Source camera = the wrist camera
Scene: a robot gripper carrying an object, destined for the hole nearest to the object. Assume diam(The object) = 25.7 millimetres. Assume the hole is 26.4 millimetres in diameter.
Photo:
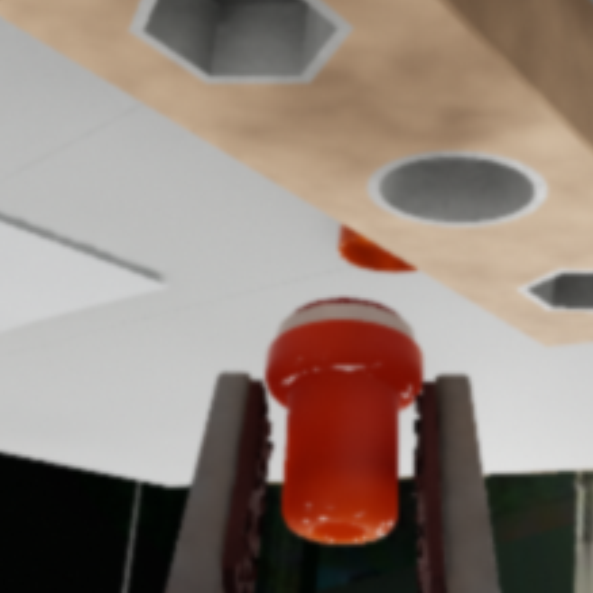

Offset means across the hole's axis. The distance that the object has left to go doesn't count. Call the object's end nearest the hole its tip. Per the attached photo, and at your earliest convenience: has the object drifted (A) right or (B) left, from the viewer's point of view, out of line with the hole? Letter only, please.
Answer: B
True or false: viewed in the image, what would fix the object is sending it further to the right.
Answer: True
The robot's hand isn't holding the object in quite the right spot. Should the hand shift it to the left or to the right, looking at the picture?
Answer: It should shift it to the right.
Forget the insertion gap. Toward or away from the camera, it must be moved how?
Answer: Away from the camera
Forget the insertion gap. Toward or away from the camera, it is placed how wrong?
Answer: Too much toward the camera
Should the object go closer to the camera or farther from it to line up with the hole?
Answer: Farther
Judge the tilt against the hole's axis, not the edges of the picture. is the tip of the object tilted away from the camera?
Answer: yes
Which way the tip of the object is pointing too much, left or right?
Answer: It points too much to the left.
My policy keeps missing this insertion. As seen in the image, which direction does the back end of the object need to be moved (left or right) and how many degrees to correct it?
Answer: Left, 4 degrees
